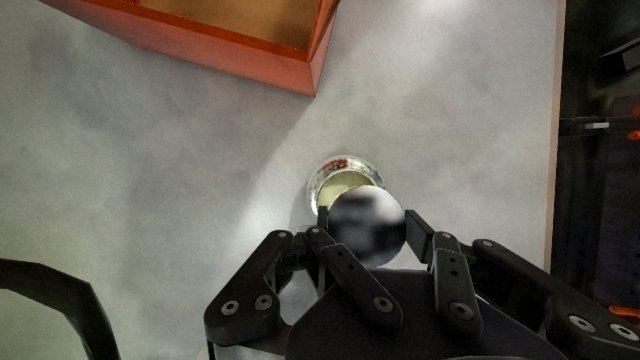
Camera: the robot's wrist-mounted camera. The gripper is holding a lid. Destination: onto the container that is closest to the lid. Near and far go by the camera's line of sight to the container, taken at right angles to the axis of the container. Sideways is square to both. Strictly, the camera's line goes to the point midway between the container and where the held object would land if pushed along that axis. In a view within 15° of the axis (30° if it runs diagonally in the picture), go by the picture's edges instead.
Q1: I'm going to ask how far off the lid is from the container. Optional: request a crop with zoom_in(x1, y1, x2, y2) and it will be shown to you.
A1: zoom_in(280, 150, 440, 310)
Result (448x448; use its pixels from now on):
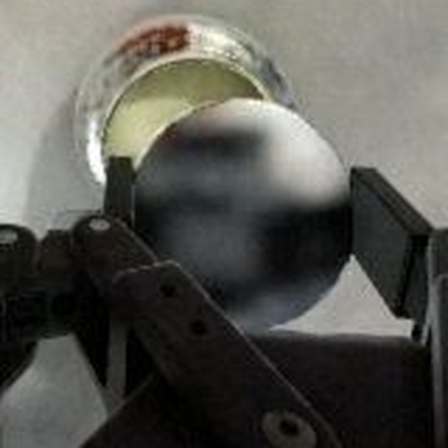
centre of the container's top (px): [195, 152]
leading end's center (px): [233, 207]
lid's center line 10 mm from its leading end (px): [240, 212]
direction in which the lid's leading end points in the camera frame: [0.02, 0.07, 1.00]
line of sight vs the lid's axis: 13.0°
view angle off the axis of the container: 18.2°
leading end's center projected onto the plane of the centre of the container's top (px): [226, 193]
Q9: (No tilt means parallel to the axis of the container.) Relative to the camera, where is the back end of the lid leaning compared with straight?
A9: Toward the camera
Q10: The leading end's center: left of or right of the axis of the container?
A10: right
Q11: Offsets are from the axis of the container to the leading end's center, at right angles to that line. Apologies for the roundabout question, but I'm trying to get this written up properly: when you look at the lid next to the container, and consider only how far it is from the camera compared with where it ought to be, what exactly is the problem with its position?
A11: It's too far from the camera
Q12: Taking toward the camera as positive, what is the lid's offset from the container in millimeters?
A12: -16.3 mm
